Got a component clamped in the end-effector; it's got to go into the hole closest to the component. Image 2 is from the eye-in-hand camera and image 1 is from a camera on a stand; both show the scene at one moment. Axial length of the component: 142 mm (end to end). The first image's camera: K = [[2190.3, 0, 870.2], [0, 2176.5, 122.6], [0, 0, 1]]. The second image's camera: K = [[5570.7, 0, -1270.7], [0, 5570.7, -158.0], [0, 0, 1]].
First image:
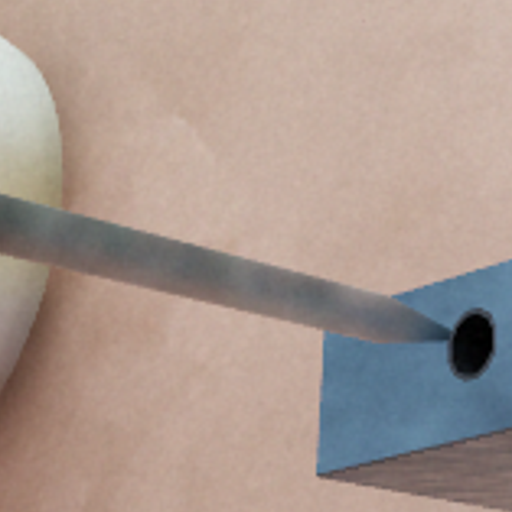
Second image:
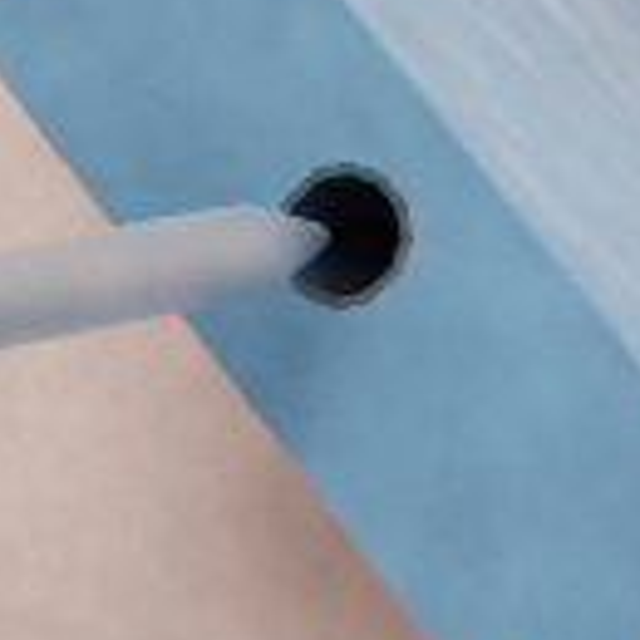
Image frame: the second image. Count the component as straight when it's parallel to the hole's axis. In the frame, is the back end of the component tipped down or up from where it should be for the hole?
down
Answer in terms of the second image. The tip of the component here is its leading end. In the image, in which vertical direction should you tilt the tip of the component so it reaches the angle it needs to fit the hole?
Down
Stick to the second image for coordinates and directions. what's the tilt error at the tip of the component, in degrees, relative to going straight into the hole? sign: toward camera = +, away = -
-2°
